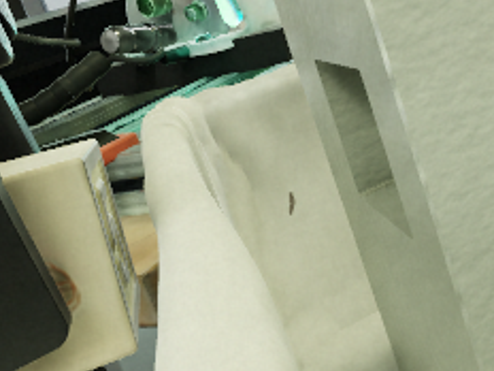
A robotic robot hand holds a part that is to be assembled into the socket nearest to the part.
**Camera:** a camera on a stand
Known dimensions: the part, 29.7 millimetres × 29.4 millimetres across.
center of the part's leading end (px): x=115, y=233
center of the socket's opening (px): x=359, y=141
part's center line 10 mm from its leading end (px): x=46, y=255
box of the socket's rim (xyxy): [313, 59, 414, 240]
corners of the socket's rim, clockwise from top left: x=313, y=59, x=359, y=69, x=414, y=240, x=359, y=196
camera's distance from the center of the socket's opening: 12.7 cm
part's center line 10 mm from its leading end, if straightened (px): x=48, y=260
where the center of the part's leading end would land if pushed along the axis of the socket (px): x=359, y=134
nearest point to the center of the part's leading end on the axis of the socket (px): x=120, y=239

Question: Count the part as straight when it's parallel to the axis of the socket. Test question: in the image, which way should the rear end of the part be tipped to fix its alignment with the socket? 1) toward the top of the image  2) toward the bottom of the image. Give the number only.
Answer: 2

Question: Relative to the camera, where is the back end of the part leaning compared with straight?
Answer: Toward the camera

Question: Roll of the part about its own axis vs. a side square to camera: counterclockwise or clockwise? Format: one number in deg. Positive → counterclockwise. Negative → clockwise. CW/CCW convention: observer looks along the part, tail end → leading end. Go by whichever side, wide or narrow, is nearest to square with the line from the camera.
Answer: -12

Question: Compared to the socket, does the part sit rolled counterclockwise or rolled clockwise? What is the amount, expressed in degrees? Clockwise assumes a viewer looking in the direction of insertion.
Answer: counterclockwise, 4°

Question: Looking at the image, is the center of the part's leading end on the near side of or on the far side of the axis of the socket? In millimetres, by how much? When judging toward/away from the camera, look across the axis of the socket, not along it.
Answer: near side, 2 mm
